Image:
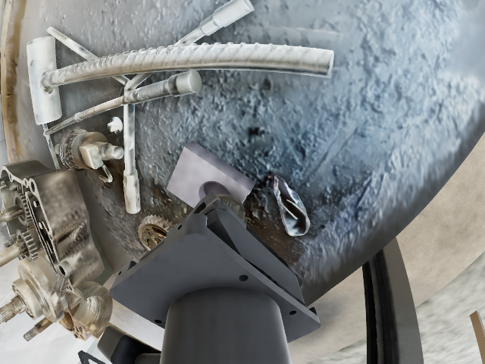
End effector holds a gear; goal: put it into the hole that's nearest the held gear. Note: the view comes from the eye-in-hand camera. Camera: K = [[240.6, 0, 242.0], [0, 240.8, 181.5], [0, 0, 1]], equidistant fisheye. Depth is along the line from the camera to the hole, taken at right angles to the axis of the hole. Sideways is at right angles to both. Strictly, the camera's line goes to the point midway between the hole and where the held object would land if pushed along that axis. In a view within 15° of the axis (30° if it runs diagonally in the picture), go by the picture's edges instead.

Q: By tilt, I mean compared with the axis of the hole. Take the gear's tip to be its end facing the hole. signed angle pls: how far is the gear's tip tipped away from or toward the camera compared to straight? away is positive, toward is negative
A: -4°

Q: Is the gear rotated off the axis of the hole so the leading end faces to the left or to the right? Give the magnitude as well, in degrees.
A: left, 10 degrees

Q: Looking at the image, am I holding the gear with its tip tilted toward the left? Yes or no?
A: Yes
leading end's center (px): (226, 207)
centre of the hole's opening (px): (214, 196)
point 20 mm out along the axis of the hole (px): (205, 209)
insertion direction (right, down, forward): [0.29, -0.45, 0.84]
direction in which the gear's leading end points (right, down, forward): [0.17, -0.59, 0.79]
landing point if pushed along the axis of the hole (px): (229, 202)
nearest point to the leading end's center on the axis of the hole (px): (211, 201)
